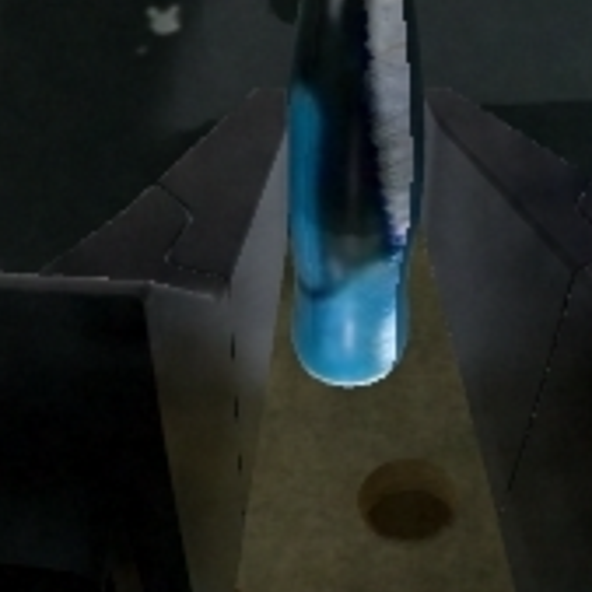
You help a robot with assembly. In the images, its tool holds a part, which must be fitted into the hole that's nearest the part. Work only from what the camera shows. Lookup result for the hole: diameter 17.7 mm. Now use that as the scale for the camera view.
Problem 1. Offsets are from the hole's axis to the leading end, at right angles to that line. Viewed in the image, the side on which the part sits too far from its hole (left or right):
Left
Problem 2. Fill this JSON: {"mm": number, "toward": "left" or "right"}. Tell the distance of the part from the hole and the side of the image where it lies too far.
{"mm": 7.1, "toward": "left"}
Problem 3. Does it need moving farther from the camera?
No.
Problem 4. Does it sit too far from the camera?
Yes.
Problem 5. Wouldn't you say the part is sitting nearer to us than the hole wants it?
No
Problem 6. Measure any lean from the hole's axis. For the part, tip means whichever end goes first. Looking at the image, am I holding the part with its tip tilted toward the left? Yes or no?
Yes
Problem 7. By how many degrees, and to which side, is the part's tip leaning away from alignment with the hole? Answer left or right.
8 degrees, left
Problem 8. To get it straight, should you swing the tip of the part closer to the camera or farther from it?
farther
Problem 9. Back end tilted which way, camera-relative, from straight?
Away from the camera.
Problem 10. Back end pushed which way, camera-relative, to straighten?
Toward the camera.
